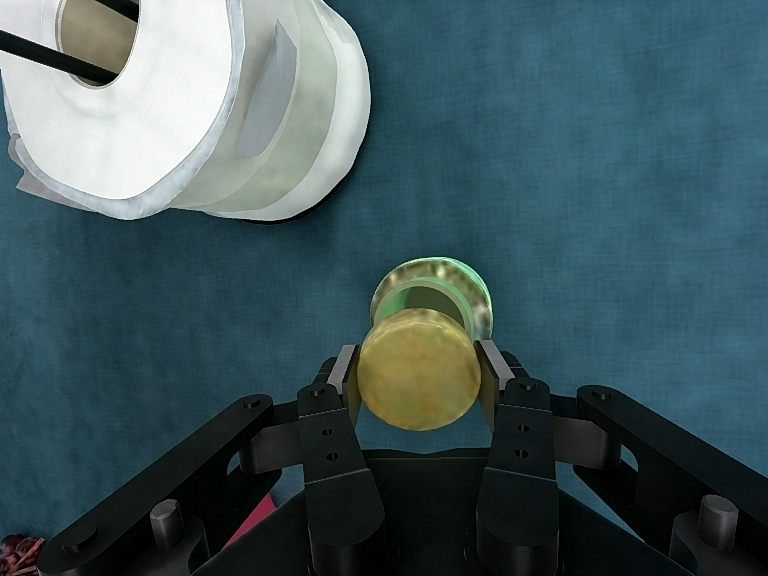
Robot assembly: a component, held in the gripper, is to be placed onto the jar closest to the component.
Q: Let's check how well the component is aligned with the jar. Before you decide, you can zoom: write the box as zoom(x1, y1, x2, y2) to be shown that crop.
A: zoom(320, 210, 560, 450)
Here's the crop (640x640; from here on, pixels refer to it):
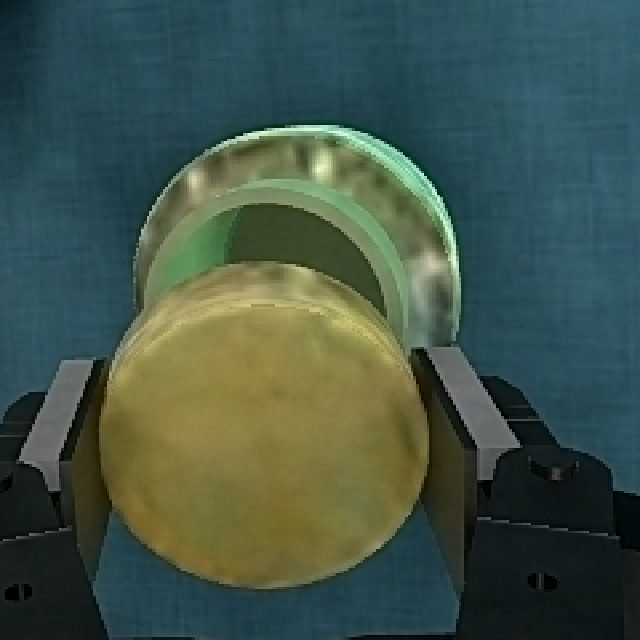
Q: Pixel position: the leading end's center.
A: [259, 401]
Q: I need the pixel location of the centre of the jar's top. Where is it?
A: [268, 318]
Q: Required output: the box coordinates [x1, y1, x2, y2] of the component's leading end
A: [107, 260, 412, 529]
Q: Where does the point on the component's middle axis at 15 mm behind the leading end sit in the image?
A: [262, 455]
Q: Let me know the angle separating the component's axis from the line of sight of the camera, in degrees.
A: 30°
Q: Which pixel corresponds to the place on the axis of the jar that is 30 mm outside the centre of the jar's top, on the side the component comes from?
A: [223, 372]
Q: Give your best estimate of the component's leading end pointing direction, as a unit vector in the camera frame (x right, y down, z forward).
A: [0.06, -0.33, 0.94]
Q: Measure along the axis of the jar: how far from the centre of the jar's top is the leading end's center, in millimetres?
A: 7.2 mm
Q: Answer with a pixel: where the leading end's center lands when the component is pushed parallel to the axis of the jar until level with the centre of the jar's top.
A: [268, 387]
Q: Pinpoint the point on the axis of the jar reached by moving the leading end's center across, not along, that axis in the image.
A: [259, 329]
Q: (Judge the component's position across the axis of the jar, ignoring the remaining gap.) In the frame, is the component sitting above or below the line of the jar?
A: Below
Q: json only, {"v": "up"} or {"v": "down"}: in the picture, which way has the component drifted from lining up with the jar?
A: {"v": "down"}
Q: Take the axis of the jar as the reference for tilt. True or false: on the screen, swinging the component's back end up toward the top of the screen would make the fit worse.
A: False
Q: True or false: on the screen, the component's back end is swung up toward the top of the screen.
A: False
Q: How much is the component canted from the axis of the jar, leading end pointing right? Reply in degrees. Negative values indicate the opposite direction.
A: -13
